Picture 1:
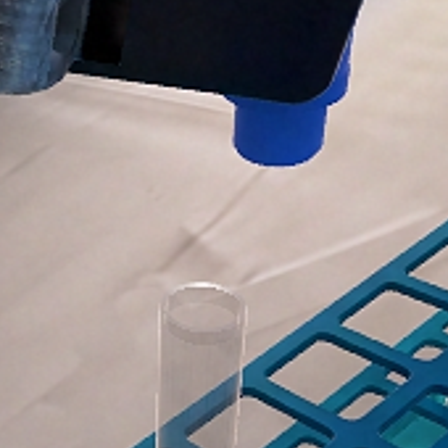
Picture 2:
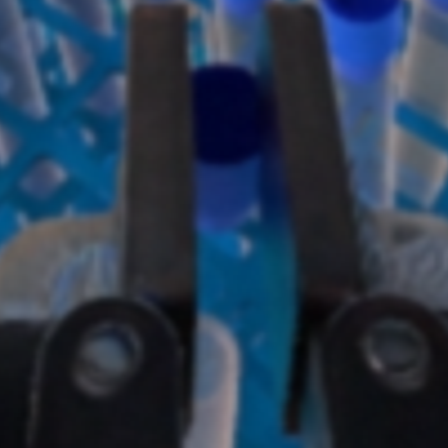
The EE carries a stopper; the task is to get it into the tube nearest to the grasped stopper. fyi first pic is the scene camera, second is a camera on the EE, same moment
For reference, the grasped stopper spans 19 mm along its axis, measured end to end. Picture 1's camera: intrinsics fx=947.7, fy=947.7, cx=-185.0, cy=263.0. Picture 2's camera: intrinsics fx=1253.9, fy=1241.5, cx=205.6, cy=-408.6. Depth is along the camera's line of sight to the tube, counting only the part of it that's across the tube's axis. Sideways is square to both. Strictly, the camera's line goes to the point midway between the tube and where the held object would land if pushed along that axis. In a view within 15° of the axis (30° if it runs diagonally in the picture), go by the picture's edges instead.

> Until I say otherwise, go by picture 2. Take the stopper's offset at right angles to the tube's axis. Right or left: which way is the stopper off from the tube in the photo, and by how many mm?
Right, 2 mm

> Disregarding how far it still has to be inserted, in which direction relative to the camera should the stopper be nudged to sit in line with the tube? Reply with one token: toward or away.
toward

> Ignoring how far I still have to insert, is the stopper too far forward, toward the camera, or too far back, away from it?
It's too far back.

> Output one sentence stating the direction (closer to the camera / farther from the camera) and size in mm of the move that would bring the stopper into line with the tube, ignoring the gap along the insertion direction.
Move it 8 mm closer to the camera.
